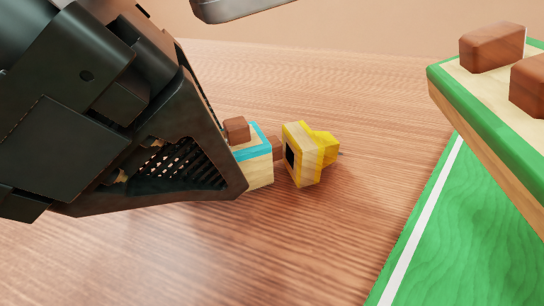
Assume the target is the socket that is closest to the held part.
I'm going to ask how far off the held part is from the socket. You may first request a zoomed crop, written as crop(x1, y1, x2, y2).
crop(220, 80, 320, 180)
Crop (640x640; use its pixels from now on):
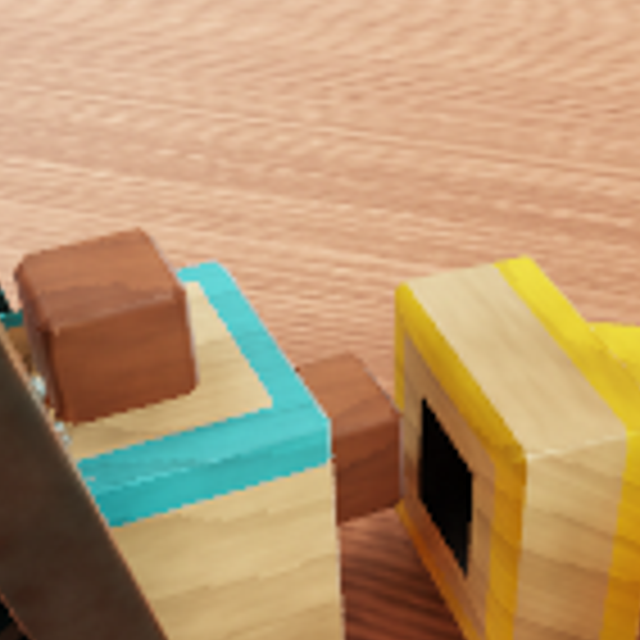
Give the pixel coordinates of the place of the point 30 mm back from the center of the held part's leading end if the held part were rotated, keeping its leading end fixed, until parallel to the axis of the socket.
(104,488)
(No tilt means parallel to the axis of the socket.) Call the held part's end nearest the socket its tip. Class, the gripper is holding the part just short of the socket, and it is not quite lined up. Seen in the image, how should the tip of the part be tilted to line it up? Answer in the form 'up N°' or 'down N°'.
down 4°
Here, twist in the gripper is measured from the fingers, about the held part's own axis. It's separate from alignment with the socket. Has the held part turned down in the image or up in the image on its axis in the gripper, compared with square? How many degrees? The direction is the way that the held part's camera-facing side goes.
Down, 1°
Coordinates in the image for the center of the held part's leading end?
(383,426)
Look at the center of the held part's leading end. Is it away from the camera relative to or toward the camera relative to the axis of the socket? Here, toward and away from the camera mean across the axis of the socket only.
Away
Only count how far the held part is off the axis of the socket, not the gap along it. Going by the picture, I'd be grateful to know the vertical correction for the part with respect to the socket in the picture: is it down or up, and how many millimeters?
Down, 7.5 mm
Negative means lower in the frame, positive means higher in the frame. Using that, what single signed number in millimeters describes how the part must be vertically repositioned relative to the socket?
-7.5 mm
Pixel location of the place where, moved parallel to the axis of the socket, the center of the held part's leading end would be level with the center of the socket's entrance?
(409,420)
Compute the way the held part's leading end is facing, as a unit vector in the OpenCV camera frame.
[0.93, -0.28, 0.26]
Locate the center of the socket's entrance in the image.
(444,487)
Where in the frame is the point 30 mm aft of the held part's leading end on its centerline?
(109,506)
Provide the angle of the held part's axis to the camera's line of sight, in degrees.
73°
